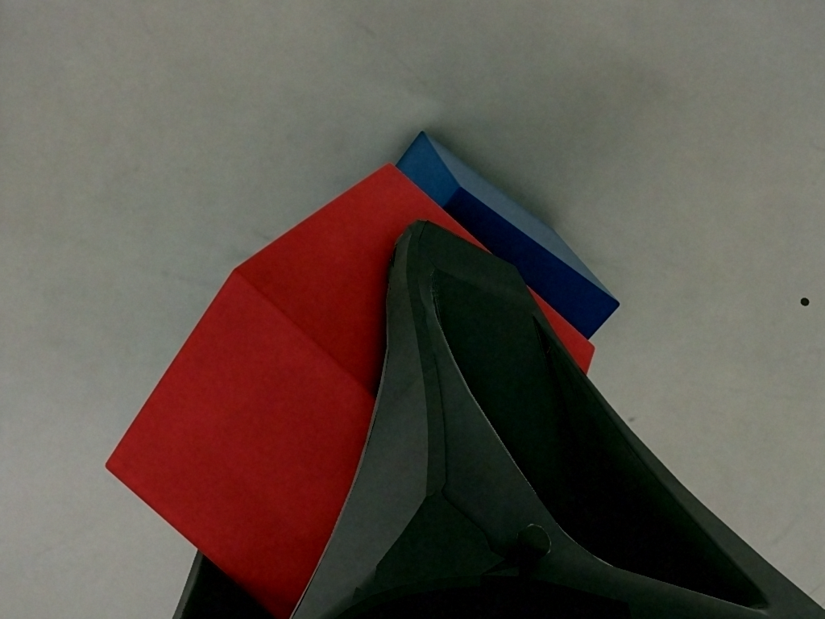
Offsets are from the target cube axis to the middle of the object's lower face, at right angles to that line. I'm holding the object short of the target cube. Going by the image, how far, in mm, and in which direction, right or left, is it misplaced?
12.0 mm, left
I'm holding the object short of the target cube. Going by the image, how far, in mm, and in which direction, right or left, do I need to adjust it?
12.0 mm, right
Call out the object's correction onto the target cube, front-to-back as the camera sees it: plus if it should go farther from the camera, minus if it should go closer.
+16.2 mm
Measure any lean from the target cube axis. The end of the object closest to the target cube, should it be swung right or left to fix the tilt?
It should be swung left.
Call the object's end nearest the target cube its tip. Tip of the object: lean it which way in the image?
Left
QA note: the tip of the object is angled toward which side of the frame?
Right
